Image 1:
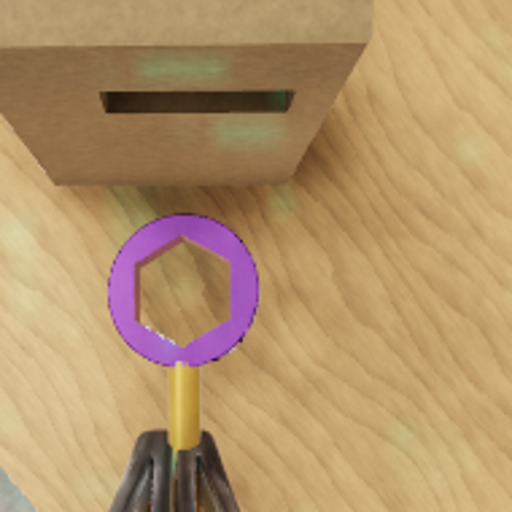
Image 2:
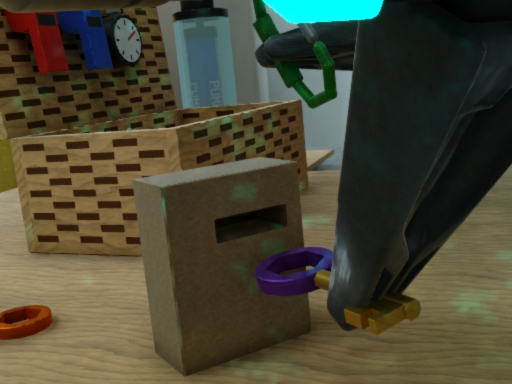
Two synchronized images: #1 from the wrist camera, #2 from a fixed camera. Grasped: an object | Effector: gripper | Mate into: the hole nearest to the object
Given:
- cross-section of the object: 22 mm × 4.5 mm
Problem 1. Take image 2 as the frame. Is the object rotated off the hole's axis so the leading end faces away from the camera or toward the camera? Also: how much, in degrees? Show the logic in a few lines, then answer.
Leading end at (273, 262)
50 mm back along its center line: (402, 307)
If it were straight, that would be at (401, 310)
The difference has a component of 0.2 px away from the camera
At about 3.31 px/mm, that's 0.2 / 3.31 = 0.1 mm
Its tail end leans asin(0.1 / 50) = 0° that way
Final answer: 0°
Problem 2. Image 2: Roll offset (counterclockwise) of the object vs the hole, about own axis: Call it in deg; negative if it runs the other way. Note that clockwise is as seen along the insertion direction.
8
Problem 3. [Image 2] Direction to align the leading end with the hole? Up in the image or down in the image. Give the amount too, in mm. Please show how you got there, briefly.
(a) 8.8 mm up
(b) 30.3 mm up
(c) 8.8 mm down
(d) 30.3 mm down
Leading end at (273, 262), hole at (252, 223)
Gap along the axis ≈ 12.6 mm
Pushed straight in, it lands at (250, 254)
Its miss has a component of 29.9 px down in the image
Scale that way ≈ 3.39 px/mm
Offset = 29.9 / 3.39 = 8.8 mm
Final answer: a
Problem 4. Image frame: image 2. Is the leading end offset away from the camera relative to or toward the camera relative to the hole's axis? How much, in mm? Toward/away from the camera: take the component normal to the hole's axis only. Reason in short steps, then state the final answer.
Image 2: leading end at (273, 262), hole at (252, 223)
Image 1: leading end at (183, 216), hole at (196, 102)
Let g be the gap along the axis, d the offset away from image 2's camera, and s the offset downward in image 2
s ≈ 8.8 mm
In image 2 it looks 8.9 mm out along the axis: 0.54 g + 0.84 d - 0.04 s = 8.9
In image 1 it looks 15.0 mm out along the axis: 0.93 g + 0.17 d + 0.32 s = 15.0
Solving: g = 12.6 mm, d = 2.9 mm
Final answer: Away, 2.9 mm
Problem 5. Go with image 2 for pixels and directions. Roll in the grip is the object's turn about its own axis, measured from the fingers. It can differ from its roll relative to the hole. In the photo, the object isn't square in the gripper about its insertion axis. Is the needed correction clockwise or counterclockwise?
Clockwise
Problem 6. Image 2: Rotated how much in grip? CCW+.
+7°
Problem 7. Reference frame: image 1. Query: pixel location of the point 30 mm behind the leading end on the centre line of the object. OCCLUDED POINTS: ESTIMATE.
(183, 422)
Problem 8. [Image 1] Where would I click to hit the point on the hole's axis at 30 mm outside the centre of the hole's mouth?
(194, 335)
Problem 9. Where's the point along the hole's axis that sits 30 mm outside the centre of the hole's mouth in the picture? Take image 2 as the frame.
(312, 240)
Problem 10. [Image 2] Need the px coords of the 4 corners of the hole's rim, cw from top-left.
(214, 219), (285, 203), (287, 226), (216, 243)
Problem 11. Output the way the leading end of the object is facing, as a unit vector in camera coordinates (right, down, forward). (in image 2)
[-0.53, -0.09, 0.85]
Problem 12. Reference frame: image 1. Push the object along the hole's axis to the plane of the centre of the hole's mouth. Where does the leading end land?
(184, 127)
